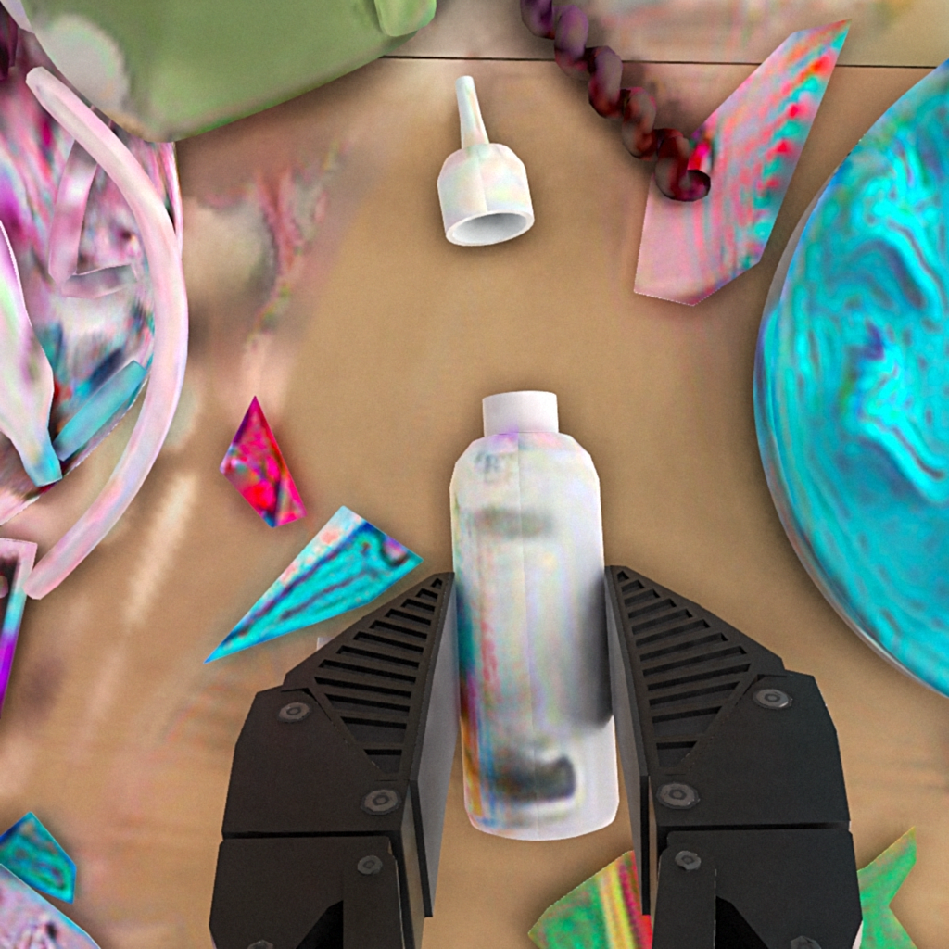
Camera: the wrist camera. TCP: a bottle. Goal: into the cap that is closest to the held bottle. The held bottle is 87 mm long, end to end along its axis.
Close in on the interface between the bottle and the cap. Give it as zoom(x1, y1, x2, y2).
zoom(210, 80, 790, 660)
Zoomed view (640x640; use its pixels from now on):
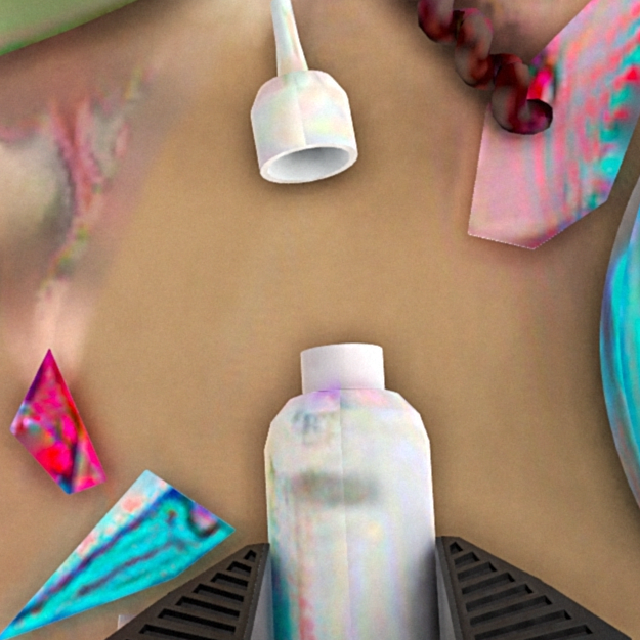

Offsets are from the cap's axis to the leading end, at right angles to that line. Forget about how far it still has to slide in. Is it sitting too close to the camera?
Yes

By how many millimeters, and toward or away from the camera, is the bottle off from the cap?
6.5 mm toward the camera.

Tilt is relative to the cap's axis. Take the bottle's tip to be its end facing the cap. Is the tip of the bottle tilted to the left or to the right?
The tip is tilted to the right.

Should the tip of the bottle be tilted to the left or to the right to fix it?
The tip should be tilted to the left.

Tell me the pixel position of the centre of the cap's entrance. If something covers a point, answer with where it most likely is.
(309, 164)

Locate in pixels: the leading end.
(341, 351)

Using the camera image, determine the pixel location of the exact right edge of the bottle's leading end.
(381, 348)

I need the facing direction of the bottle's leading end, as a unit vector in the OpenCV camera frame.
[-0.05, -0.99, 0.10]

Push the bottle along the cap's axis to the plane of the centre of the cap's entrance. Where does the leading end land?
(305, 152)

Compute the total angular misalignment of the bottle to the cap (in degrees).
7°
